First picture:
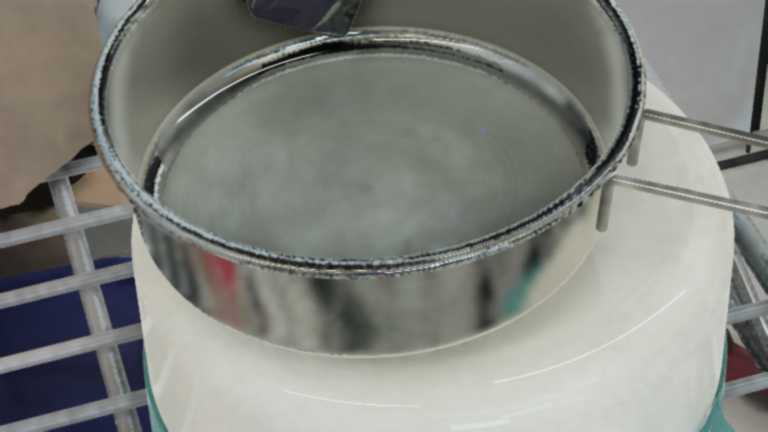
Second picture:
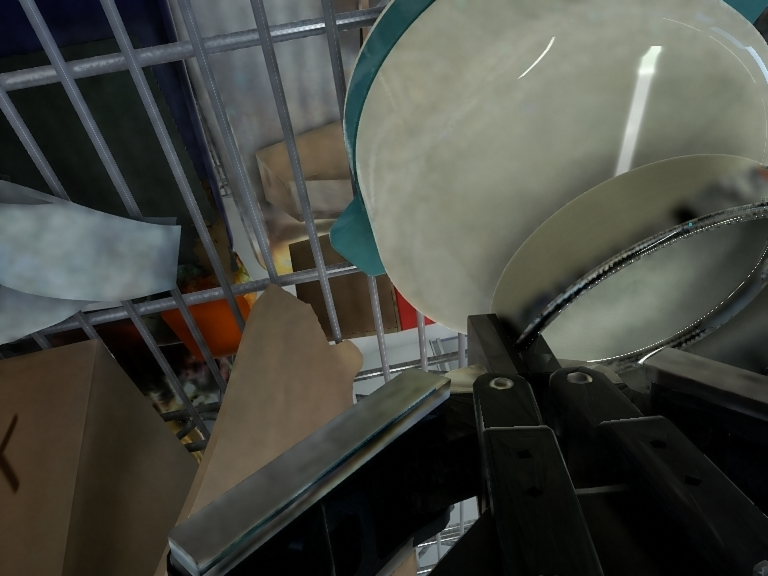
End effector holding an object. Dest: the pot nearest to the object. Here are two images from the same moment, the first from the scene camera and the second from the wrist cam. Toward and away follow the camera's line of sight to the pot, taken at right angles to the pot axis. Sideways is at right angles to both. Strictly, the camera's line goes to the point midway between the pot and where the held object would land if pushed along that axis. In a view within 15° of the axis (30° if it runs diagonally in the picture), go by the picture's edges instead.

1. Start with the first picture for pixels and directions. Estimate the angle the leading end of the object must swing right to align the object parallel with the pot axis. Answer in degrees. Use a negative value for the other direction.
0

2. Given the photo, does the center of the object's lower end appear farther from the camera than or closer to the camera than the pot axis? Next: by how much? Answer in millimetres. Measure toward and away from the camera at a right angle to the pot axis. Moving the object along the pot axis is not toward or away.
14.1 mm closer

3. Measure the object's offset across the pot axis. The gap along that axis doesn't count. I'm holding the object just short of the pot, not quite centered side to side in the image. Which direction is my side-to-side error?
Leftward.

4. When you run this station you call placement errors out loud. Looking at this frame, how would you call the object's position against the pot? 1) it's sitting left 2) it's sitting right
1
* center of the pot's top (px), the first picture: [424, 184]
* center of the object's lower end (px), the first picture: [373, 192]
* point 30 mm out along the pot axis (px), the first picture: [420, 66]
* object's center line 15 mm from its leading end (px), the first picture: [369, 132]
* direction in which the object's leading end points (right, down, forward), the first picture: [0.04, 0.72, 0.69]
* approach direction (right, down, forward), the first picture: [0.04, 0.72, 0.69]
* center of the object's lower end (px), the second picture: [632, 276]
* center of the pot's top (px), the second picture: [588, 223]
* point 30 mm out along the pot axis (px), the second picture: [636, 300]
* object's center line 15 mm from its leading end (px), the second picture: [657, 314]
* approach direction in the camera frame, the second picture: [-0.19, -0.72, 0.67]
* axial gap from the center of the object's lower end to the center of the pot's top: 11.6 mm
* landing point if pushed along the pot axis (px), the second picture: [615, 249]
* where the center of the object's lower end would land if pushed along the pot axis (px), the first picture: [376, 236]

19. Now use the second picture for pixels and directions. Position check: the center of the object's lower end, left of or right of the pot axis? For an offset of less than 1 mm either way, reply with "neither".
right

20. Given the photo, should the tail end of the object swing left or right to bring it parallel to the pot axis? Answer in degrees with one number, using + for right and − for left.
0

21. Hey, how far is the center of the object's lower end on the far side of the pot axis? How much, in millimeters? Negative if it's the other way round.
+17.0
